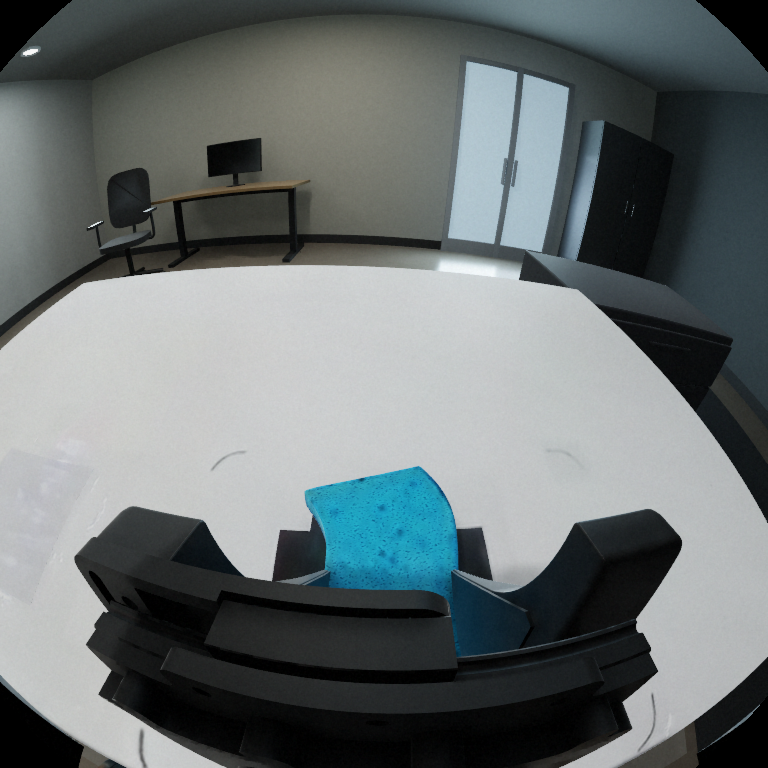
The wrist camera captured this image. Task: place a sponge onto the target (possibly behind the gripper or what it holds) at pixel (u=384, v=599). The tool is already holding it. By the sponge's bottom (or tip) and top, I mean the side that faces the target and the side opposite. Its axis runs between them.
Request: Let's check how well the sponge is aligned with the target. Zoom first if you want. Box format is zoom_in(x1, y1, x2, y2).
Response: zoom_in(90, 348, 510, 768)
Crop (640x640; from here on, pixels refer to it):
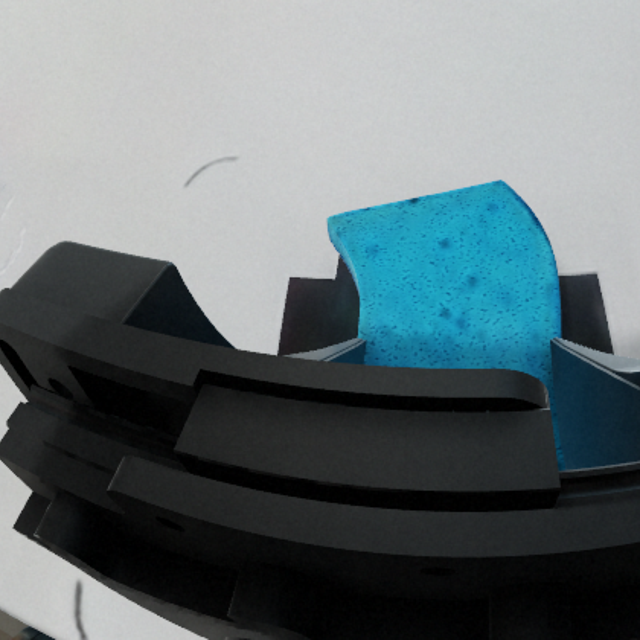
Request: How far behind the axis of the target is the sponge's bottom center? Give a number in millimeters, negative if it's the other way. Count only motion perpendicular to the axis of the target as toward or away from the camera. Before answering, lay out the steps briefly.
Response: Bottom at (455, 357), target at (449, 382)
Gap along the axis ≈ 60.5 mm
Pushed straight on, it lands at (445, 400)
Its miss has a component of 18.2 px toward the viewer
Scale that way ≈ 2.14 px/mm
Offset = 18.2 / 2.14 = 8.5 mm
=> -8.5
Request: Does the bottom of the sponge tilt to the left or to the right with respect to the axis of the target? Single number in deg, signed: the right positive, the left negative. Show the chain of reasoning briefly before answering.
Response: Bottom at (455, 357)
10 mm back along its center line: (457, 347)
If it were straight, that would be at (457, 347)
The difference has a component of 0.2 px to the right
At about 3.28 px/mm, that's 0.2 / 3.28 = 0.1 mm
Its top leans asin(0.1 / 10) = 1° that way, so its bottom points to the left
=> -1
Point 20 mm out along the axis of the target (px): (452, 369)
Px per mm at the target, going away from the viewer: 2.1
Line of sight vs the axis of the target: 16°
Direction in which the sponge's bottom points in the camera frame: [-0.07, 0.79, 0.61]
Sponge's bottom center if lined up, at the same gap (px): (460, 334)
